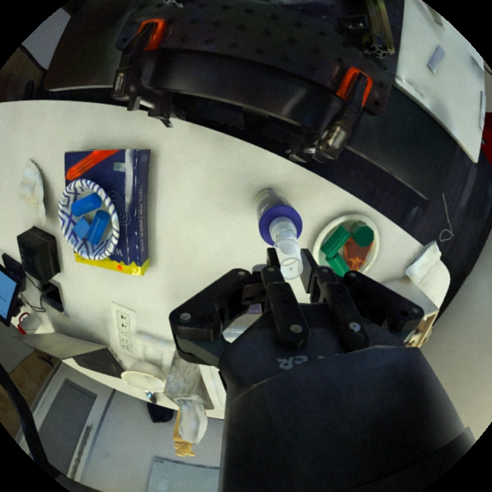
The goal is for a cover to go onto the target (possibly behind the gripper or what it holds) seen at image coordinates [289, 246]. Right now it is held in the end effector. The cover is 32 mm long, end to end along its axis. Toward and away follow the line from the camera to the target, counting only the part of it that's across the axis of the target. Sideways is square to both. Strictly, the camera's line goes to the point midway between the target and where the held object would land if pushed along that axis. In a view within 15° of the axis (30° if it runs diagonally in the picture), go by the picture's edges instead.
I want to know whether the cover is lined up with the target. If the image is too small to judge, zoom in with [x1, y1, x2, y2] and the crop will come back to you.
[230, 190, 330, 290]
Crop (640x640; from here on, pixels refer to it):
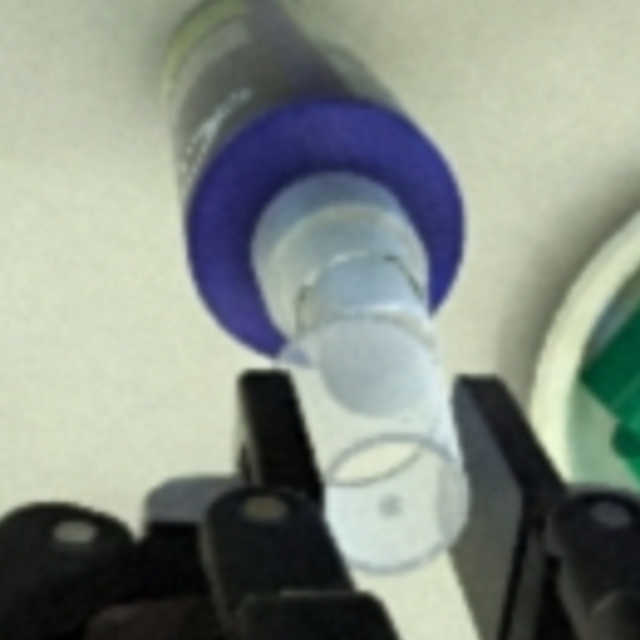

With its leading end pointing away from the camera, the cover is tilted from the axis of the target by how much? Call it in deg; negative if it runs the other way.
4

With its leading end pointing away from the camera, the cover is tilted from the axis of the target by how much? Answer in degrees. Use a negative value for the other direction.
4

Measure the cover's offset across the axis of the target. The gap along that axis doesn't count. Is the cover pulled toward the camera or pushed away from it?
pushed

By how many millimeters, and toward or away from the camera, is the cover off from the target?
1.5 mm away from the camera.
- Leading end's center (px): (353, 401)
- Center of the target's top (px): (382, 364)
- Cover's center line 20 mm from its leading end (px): (376, 464)
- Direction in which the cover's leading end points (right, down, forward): [0.03, -0.36, 0.93]
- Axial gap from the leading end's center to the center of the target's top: 4.3 mm
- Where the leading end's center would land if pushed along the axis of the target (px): (348, 387)
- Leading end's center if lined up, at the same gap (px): (388, 377)
